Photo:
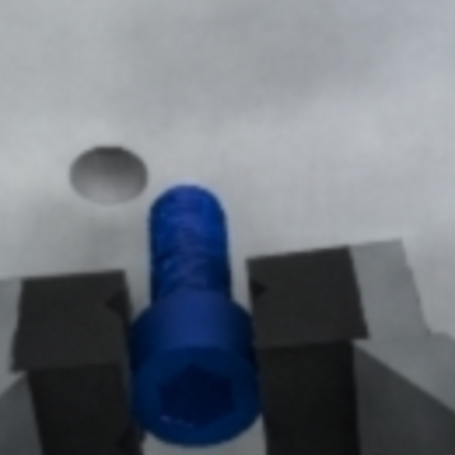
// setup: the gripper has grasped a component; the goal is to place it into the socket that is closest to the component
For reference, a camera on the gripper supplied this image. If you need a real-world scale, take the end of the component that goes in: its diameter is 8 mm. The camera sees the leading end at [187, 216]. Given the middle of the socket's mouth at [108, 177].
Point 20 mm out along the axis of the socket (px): [105, 300]
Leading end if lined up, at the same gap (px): [106, 263]
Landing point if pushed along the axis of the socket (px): [184, 132]
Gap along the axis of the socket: 14 mm
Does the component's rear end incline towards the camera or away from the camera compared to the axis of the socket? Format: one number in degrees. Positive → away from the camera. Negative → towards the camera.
-6.6
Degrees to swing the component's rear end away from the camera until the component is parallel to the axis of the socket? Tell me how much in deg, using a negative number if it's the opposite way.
6.6
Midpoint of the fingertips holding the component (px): [192, 312]
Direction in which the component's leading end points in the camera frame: [0.02, -0.55, 0.83]
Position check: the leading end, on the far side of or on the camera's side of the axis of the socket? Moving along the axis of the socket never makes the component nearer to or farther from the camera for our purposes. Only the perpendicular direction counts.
Camera's side
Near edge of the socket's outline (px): [107, 147]
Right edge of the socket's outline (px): [147, 177]
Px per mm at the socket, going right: 8.6
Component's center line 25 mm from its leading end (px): [195, 374]
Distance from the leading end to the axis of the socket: 11 mm
